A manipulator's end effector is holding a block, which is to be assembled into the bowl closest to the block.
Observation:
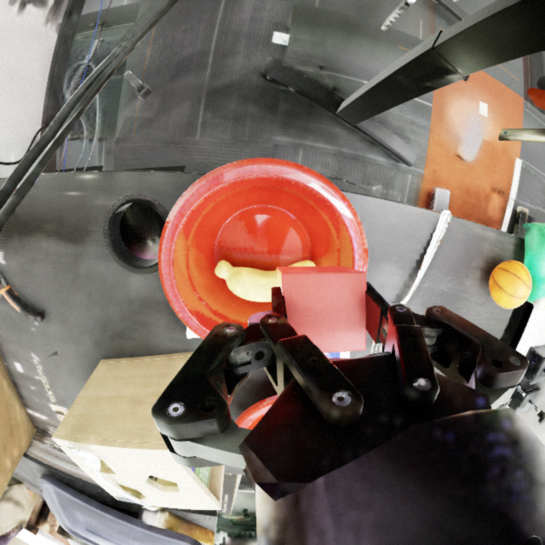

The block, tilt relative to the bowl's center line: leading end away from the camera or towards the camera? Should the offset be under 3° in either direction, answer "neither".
Away

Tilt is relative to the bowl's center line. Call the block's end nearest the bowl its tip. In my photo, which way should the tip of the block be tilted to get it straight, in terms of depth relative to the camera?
Toward the camera

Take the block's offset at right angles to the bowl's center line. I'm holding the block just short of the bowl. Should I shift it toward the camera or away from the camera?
I should shift it toward the camera.

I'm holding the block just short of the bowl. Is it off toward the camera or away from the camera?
It's off away from the camera.

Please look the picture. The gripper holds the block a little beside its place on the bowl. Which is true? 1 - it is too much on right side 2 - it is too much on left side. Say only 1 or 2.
1

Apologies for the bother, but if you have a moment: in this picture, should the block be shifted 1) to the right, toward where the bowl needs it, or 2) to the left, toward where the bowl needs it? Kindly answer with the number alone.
2
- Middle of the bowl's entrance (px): (263, 273)
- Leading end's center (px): (311, 298)
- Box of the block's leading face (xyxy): [276, 265, 345, 330]
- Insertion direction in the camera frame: [-0.05, -0.36, 0.93]
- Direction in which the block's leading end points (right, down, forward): [-0.03, -0.11, 0.99]
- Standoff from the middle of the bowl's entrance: 30 mm
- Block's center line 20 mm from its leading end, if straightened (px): (316, 312)
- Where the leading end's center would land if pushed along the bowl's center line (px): (305, 282)
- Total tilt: 15°
